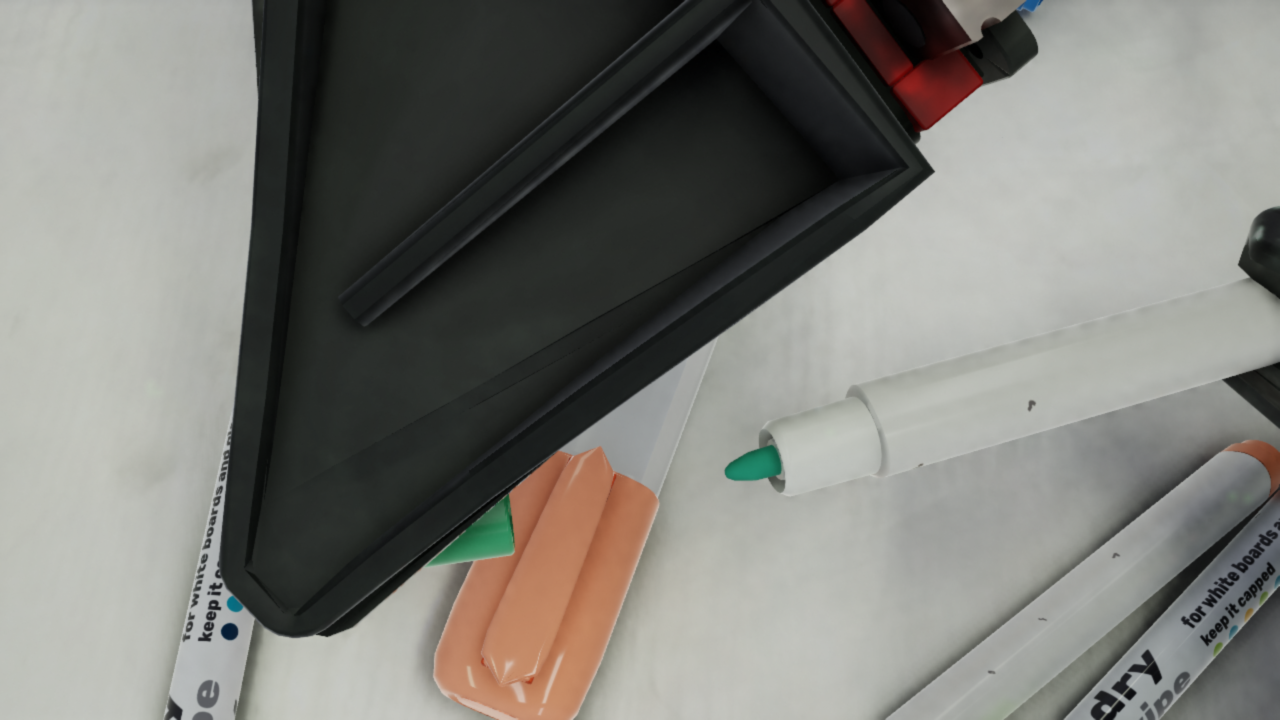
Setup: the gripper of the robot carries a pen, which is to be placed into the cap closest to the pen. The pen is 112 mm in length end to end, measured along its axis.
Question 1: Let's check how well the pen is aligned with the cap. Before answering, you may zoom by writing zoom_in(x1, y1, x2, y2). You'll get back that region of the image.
zoom_in(400, 110, 1010, 720)
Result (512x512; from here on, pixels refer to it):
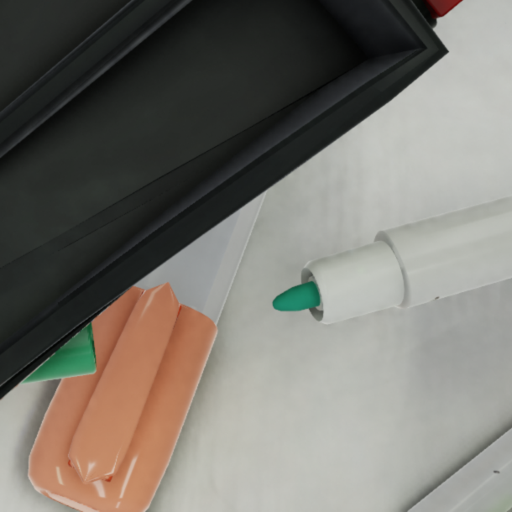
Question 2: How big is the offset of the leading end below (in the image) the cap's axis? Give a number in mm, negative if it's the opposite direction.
-0.1
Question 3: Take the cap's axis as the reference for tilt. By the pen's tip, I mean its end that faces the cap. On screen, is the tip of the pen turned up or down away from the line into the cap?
down
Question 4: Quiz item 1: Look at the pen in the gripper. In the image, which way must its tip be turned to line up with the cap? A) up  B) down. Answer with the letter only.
A
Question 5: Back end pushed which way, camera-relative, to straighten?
Toward the camera.
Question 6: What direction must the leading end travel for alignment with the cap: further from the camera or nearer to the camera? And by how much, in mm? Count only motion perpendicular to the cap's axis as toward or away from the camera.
Unclear from this view: somewhere between 6.0 mm nearer and 15.0 mm further. I'd look again from closer, or from another side.
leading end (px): (272, 305)
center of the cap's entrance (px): (91, 332)
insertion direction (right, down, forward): [-0.99, 0.13, -0.09]
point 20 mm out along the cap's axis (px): (233, 311)
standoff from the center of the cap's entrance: 25.7 mm
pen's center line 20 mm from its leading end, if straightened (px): (409, 285)
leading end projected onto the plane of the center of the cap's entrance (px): (91, 331)
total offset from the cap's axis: 0.2 mm
